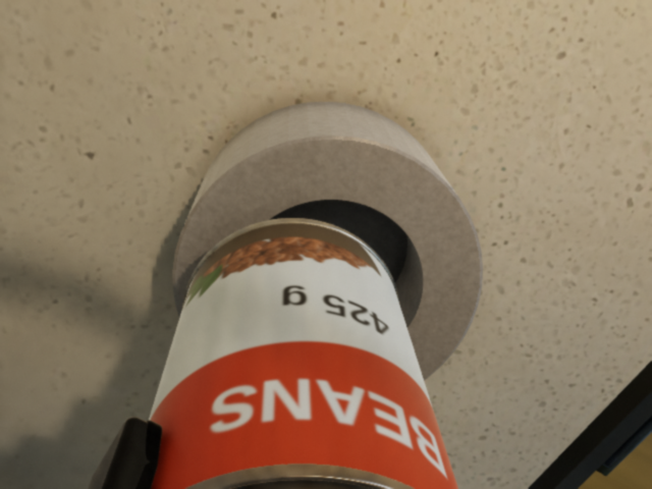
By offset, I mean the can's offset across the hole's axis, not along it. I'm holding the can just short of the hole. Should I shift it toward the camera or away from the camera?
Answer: I should shift it away from the camera.
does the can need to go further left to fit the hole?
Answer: no
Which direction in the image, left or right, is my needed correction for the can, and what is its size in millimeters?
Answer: Right, 14 mm
